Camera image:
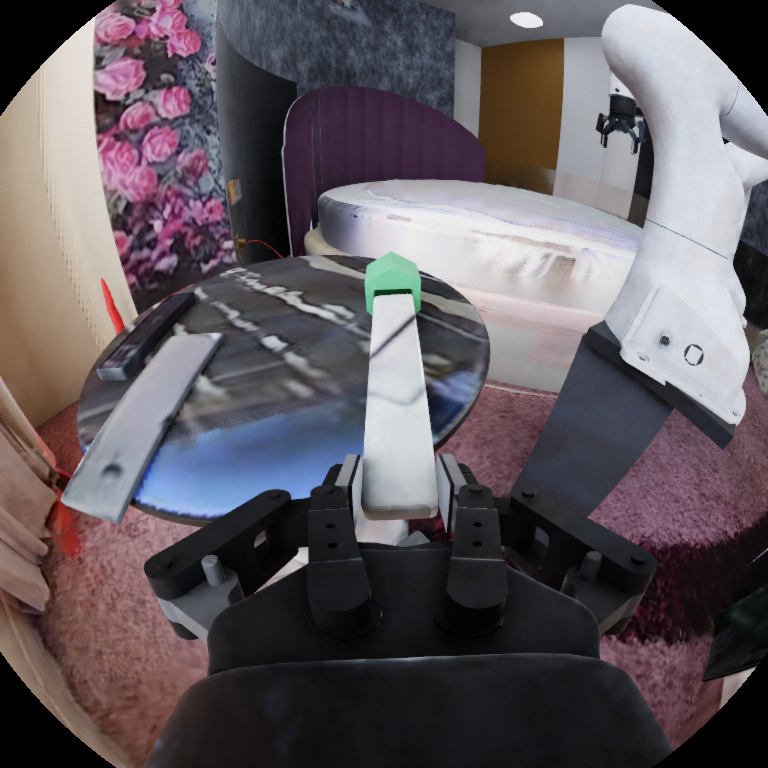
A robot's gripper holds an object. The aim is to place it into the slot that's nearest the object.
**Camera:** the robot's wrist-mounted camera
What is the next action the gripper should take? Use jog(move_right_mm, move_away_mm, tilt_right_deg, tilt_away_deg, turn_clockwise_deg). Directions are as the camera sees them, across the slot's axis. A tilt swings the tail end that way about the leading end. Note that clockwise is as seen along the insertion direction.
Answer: jog(0.0, -2.7, 1, -2, 2)
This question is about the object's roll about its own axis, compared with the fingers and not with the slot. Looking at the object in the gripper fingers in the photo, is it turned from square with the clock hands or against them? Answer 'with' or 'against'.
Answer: against
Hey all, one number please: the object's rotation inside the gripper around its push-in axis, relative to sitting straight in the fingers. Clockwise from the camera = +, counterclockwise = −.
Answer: -4°
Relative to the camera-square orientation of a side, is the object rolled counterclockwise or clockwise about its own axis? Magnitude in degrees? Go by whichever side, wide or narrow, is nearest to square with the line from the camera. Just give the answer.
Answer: 2° counterclockwise
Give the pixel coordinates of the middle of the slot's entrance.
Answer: [393, 296]
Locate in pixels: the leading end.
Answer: [393, 300]
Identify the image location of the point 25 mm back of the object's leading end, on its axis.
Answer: [394, 312]
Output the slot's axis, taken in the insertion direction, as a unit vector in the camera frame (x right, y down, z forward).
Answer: [0.00, -0.64, 0.77]
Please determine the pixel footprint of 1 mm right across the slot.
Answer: 1.0
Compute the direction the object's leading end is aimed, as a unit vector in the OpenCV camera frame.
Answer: [0.01, -0.66, 0.75]
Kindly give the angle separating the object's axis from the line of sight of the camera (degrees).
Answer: 27
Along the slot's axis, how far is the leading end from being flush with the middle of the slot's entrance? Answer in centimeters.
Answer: 0.28 cm
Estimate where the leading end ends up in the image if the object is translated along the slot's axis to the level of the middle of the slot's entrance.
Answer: [393, 299]
